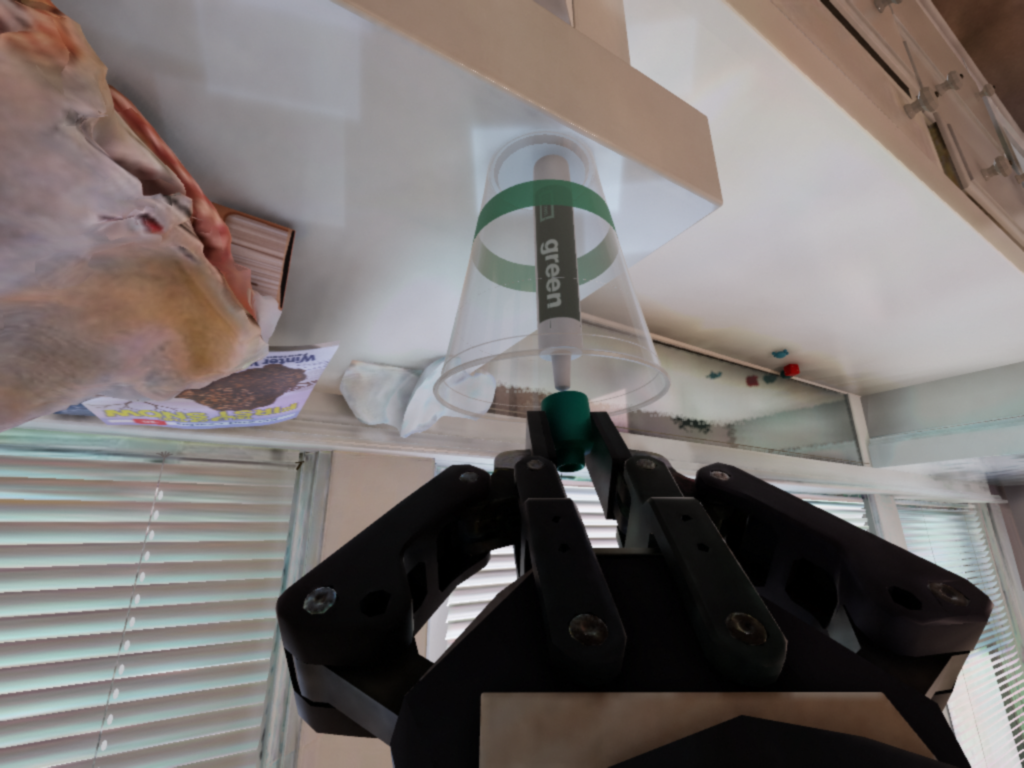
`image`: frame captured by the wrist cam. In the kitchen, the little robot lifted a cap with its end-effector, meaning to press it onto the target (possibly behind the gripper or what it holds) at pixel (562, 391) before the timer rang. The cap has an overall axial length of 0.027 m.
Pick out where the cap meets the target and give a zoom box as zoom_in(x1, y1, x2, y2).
zoom_in(530, 360, 640, 470)
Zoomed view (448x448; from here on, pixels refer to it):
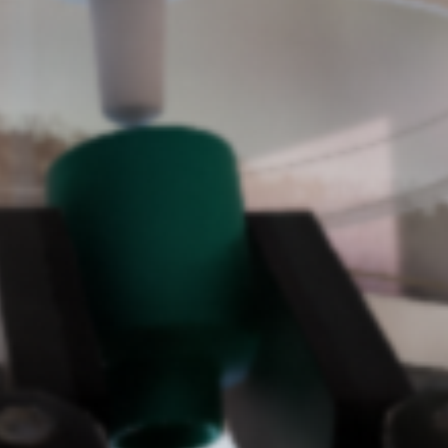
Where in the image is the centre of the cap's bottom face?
[138, 166]
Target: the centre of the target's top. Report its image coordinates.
[133, 127]
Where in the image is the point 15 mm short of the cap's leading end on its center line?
[151, 311]
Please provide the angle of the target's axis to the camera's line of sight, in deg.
73
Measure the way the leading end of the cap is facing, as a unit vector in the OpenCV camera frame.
[-0.02, -0.86, 0.52]
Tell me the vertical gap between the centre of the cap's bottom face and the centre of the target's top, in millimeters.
4
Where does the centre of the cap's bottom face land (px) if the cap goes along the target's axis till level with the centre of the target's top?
[136, 126]
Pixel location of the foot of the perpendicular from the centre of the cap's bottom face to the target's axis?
[135, 167]
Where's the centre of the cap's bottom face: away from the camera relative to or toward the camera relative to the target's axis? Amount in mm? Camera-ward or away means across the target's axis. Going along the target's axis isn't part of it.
0 mm
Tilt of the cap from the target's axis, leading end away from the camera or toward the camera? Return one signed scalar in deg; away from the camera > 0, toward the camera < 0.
+13
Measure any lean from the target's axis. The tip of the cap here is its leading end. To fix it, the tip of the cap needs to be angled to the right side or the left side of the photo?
It needs to be angled to the right side.
